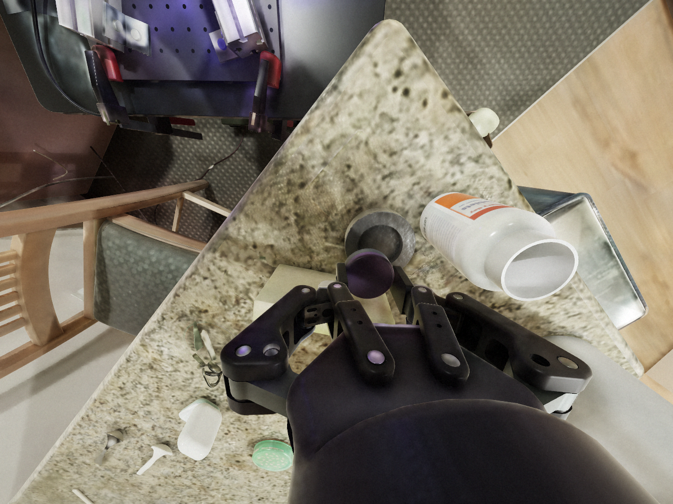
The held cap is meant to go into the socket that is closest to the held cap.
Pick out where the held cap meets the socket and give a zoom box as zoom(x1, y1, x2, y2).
zoom(300, 190, 440, 330)
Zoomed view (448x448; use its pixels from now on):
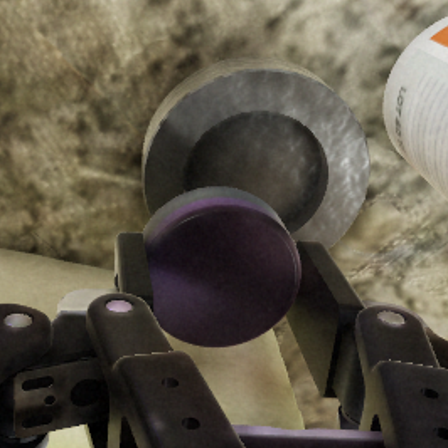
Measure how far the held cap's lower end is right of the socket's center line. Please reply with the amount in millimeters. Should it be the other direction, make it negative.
-16.8
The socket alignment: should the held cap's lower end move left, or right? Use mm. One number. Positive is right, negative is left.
16.8
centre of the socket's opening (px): (255, 180)
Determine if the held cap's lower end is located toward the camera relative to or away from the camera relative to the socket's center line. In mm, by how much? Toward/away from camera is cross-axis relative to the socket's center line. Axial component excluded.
away, 6.5 mm
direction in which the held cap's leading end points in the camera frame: [-0.03, -0.38, 0.93]
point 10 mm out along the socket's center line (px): (260, 194)
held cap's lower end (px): (212, 256)
